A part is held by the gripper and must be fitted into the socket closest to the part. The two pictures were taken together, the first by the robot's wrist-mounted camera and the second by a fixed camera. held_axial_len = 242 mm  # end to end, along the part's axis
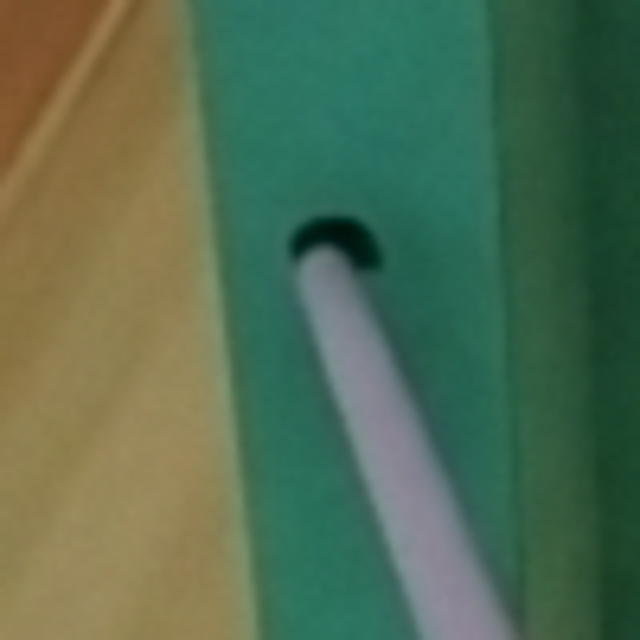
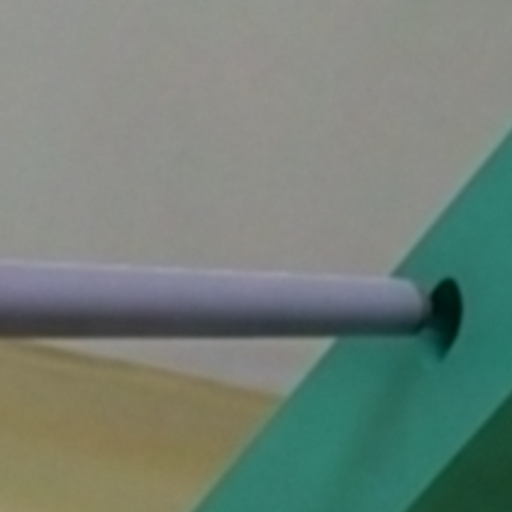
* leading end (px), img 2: [413, 308]
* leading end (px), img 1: [322, 270]
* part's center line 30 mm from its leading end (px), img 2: [90, 302]
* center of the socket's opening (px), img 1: [336, 256]

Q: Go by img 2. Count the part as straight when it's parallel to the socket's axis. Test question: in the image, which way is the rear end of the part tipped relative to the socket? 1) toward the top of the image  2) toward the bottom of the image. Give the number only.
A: 2
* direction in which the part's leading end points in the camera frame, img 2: [0.78, 0.01, 0.63]
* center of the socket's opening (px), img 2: [439, 323]
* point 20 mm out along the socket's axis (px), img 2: [188, 254]
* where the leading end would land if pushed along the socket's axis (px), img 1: [328, 253]
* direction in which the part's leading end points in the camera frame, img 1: [-0.14, -0.56, 0.82]
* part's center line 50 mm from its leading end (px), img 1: [467, 630]
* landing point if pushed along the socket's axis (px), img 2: [439, 315]

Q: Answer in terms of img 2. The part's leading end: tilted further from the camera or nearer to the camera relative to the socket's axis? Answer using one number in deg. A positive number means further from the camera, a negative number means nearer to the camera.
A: 19
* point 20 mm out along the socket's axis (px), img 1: [281, 422]

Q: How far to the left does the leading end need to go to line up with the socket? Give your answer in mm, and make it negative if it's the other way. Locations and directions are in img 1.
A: -0.6
